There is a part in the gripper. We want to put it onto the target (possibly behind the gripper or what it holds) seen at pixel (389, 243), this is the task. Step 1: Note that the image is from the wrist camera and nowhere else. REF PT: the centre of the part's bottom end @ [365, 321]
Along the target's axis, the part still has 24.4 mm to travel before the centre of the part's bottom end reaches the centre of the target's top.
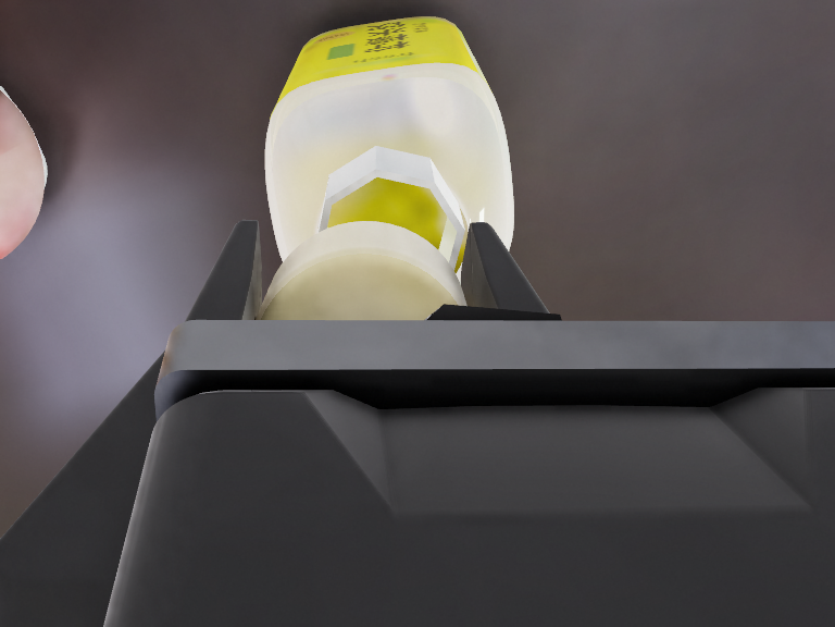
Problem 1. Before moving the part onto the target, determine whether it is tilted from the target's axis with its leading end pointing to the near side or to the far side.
Far side
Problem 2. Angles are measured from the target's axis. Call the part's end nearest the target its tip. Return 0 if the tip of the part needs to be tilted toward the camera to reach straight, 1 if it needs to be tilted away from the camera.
0
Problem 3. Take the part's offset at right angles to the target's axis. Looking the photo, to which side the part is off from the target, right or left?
Left
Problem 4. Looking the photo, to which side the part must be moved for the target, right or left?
Right
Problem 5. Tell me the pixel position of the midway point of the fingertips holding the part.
[363, 245]
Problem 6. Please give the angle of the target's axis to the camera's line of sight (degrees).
19
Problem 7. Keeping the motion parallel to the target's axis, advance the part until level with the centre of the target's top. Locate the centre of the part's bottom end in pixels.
[366, 268]
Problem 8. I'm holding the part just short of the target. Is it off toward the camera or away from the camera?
It's off away from the camera.
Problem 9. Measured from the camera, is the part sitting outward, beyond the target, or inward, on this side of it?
Outward
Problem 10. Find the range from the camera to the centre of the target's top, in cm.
18.6 cm
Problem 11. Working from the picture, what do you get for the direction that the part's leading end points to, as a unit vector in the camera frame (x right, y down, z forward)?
[-0.04, -0.28, 0.96]
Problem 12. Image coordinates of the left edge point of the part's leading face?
[262, 323]
